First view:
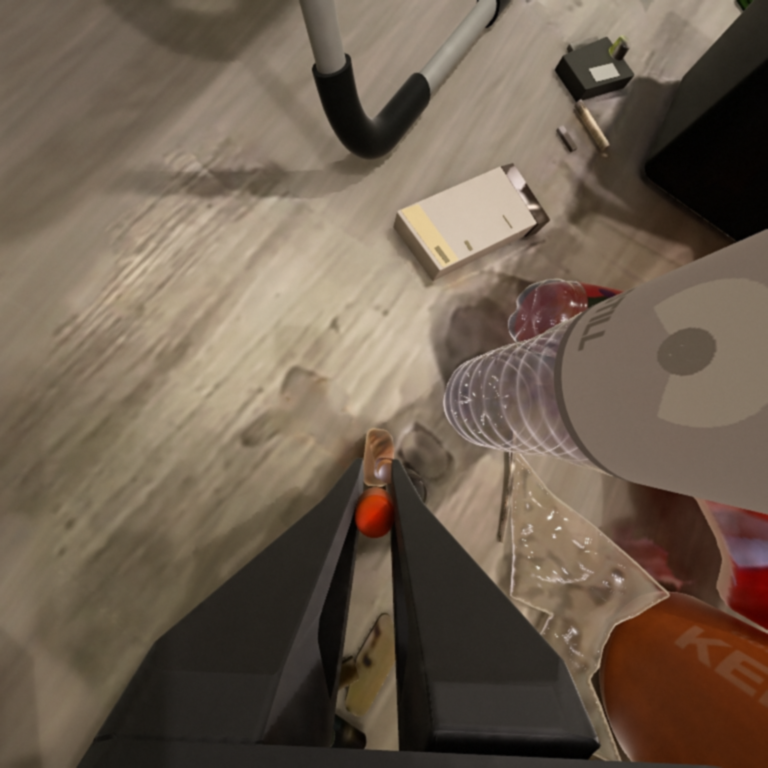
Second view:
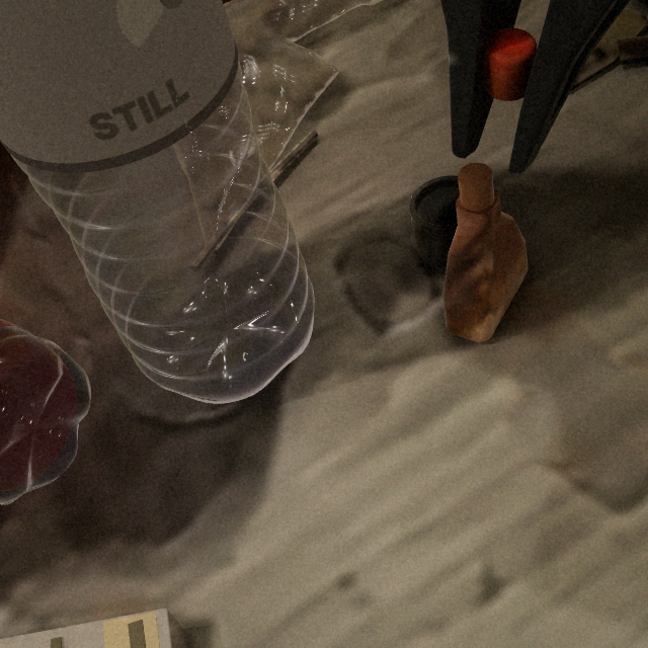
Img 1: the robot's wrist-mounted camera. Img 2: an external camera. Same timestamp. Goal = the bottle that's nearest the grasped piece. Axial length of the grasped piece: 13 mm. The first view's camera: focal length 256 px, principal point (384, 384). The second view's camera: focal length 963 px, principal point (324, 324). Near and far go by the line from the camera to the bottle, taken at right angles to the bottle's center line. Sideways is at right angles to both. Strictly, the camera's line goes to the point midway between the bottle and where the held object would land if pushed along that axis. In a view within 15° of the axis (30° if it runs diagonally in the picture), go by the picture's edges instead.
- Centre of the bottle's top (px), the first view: (388, 473)
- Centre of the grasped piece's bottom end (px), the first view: (375, 505)
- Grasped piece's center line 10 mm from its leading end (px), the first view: (374, 514)
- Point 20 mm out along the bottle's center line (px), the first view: (397, 484)
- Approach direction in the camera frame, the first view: [-0.15, 0.11, 0.98]
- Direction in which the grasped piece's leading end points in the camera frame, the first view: [-0.02, 0.21, 0.98]
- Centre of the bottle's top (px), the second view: (474, 174)
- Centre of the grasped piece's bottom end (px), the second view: (508, 84)
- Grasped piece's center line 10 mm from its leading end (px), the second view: (510, 54)
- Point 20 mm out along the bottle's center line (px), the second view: (468, 117)
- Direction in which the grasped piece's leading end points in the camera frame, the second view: [0.11, 0.50, 0.86]
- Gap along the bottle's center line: 28 mm
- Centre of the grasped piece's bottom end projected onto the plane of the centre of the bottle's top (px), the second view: (513, 168)
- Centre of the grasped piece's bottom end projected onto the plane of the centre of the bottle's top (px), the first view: (368, 483)
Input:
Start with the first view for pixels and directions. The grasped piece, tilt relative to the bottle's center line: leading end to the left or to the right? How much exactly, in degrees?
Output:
4 degrees right
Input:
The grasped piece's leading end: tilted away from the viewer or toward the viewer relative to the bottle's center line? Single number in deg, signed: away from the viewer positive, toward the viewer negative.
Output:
+8
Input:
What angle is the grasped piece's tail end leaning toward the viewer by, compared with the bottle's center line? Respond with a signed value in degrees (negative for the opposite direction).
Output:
+8
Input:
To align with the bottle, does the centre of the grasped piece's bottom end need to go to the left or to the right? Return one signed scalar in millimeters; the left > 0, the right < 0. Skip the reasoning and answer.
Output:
-10
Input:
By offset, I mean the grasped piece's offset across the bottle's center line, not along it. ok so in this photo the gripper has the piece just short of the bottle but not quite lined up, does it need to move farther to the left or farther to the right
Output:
farther to the right
